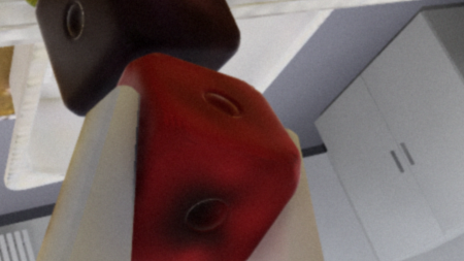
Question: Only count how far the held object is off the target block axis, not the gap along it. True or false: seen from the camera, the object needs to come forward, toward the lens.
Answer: False
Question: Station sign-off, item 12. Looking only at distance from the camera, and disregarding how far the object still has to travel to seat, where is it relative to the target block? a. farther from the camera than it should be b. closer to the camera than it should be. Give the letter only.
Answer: b
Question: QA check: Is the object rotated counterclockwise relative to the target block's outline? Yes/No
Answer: No
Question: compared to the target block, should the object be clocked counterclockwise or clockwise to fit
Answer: counterclockwise
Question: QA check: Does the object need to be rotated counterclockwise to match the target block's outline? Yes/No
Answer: Yes
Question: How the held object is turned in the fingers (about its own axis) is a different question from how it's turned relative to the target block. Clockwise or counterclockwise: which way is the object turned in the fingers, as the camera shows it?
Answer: clockwise
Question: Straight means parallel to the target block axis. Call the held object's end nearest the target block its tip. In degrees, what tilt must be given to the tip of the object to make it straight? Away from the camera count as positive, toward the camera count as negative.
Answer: -28°
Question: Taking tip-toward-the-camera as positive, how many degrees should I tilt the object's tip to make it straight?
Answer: 28 degrees
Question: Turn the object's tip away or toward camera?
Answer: toward
